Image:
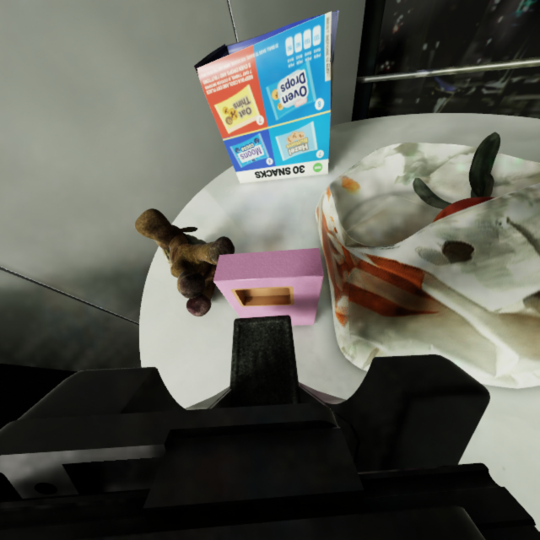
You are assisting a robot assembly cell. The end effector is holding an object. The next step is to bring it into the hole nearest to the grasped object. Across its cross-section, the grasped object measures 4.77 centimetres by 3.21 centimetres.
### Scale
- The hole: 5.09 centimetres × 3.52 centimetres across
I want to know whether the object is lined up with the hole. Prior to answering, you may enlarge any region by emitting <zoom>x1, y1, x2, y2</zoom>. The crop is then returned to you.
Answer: <zoom>180, 250, 370, 440</zoom>
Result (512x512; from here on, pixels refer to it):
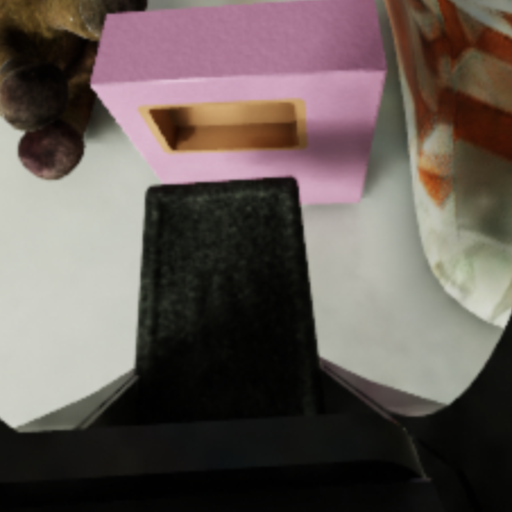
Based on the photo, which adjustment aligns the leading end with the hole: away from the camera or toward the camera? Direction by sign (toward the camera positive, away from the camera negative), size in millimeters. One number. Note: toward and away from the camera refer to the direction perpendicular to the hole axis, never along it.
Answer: 0
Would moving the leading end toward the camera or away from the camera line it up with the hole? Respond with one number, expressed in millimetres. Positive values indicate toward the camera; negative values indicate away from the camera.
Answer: 0
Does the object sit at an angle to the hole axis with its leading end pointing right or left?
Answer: left
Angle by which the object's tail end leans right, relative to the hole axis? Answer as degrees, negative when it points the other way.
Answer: 4
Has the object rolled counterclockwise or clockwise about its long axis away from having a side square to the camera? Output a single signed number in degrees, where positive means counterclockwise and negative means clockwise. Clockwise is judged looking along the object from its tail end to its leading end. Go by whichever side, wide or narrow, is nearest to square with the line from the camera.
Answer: 4
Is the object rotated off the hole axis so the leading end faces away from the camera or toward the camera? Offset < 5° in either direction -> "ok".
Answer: ok
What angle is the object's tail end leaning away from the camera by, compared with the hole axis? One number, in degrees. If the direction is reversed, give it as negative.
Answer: 1
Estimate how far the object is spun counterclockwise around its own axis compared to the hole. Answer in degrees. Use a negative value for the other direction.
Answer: -5
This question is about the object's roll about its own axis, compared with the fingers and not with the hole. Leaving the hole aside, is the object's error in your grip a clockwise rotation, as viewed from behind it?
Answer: No
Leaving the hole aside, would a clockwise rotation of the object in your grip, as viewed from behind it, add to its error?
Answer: No
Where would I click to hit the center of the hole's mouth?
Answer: (227, 129)
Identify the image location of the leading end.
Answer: (224, 194)
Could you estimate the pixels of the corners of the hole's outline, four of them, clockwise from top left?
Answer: (146, 108), (294, 101), (298, 147), (172, 151)
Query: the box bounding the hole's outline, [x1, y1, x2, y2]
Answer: [146, 101, 298, 151]
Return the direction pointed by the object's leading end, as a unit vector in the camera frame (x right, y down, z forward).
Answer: [-0.05, -0.82, 0.56]
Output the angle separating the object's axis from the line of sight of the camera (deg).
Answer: 72°
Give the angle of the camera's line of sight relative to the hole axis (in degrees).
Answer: 63°
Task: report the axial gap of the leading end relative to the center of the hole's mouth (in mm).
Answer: 25 mm
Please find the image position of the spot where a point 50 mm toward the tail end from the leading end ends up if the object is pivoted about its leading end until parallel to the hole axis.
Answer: (216, 373)
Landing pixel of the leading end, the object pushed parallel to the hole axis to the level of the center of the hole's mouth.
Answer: (227, 128)
